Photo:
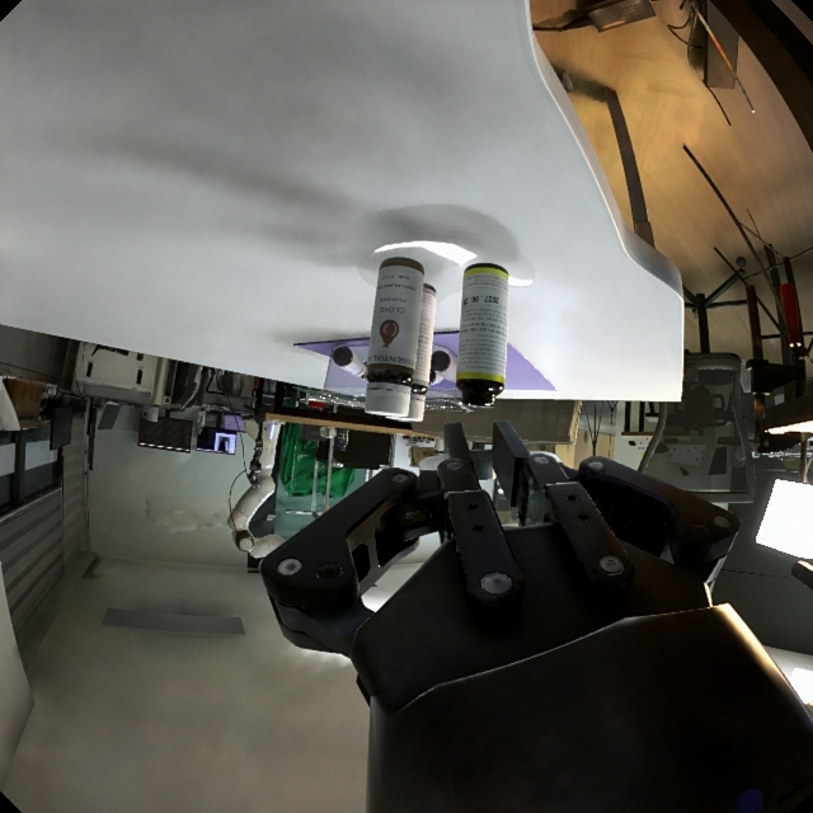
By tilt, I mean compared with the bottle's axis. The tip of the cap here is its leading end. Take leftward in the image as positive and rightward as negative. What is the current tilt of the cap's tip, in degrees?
7°
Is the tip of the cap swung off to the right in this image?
No.
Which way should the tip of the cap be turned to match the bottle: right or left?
Right
